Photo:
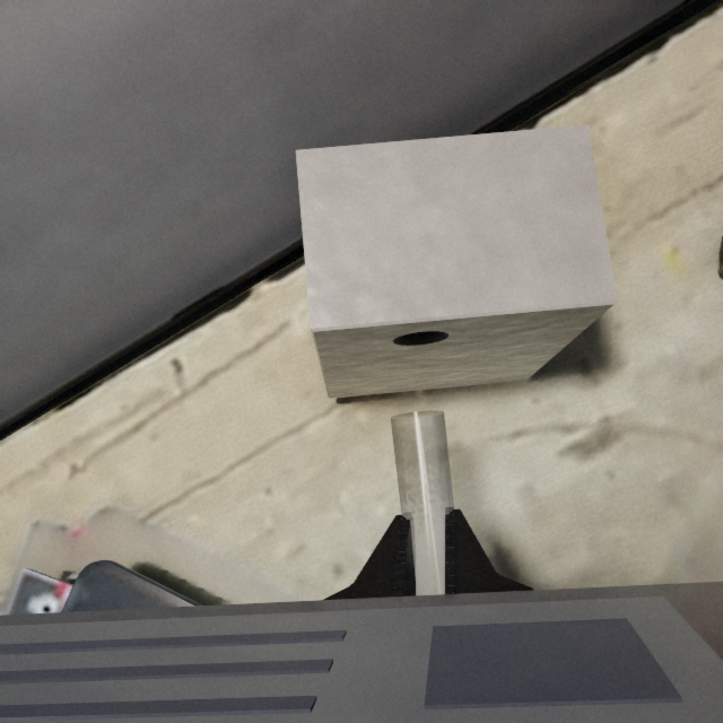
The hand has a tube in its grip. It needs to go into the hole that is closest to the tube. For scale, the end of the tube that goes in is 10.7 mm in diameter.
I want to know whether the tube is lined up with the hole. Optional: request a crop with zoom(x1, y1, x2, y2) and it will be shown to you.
zoom(250, 280, 640, 670)
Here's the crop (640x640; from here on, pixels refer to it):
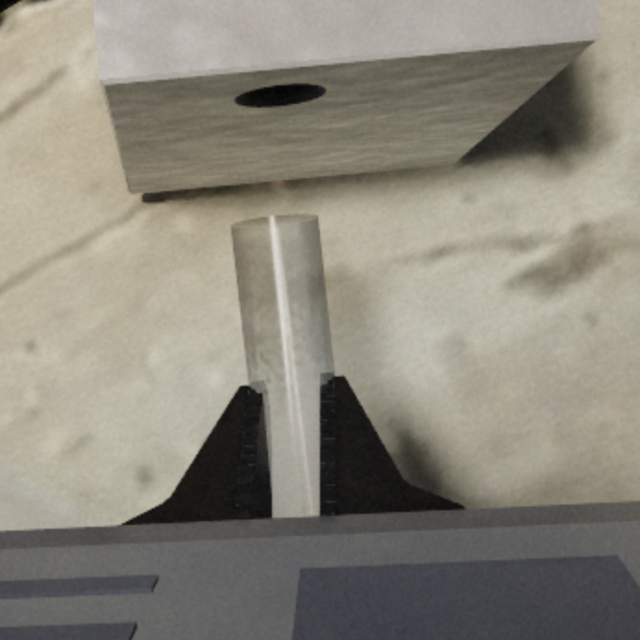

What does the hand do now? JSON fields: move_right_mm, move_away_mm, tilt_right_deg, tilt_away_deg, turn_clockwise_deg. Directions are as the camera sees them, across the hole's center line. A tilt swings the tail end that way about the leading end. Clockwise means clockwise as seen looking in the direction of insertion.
{"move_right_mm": 2.5, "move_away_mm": -1.6, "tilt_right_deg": 0, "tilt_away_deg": 0, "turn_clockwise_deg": 0}
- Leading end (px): [274, 221]
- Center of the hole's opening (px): [280, 96]
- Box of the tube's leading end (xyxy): [230, 214, 318, 228]
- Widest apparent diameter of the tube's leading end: 88 px
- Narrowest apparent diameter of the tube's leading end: 11 px
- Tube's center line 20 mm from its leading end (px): [292, 388]
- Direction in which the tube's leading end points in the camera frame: [-0.10, -0.97, 0.20]
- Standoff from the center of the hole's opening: 15 mm
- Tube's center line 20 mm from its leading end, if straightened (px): [292, 388]
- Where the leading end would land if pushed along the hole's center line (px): [260, 101]
